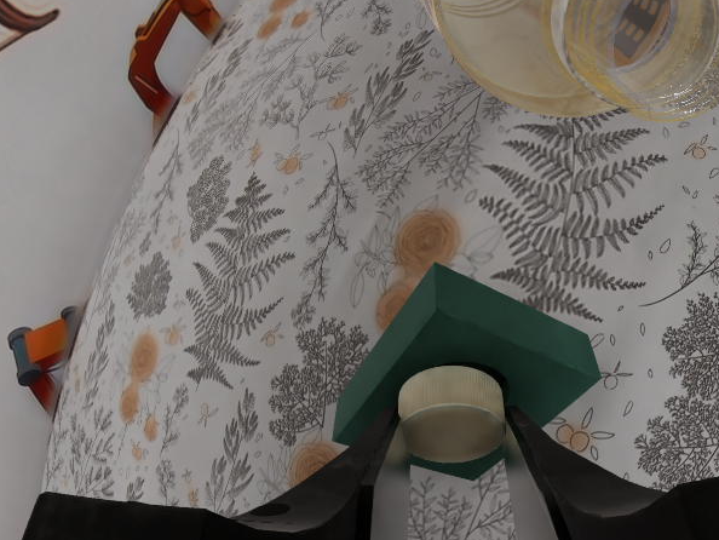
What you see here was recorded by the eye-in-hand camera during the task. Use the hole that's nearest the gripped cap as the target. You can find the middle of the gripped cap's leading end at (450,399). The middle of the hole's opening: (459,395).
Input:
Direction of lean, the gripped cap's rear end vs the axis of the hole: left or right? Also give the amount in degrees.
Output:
Left, 1 degree

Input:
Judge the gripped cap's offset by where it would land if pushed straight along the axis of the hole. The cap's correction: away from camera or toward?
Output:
Away from the camera.

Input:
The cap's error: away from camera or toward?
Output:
Toward the camera.
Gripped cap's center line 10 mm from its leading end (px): (451,427)
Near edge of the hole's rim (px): (457,361)
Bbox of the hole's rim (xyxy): [408, 361, 509, 424]
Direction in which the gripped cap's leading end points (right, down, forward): [-0.01, -0.68, 0.73]
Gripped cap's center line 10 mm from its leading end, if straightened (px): (451,427)
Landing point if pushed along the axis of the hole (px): (450,387)
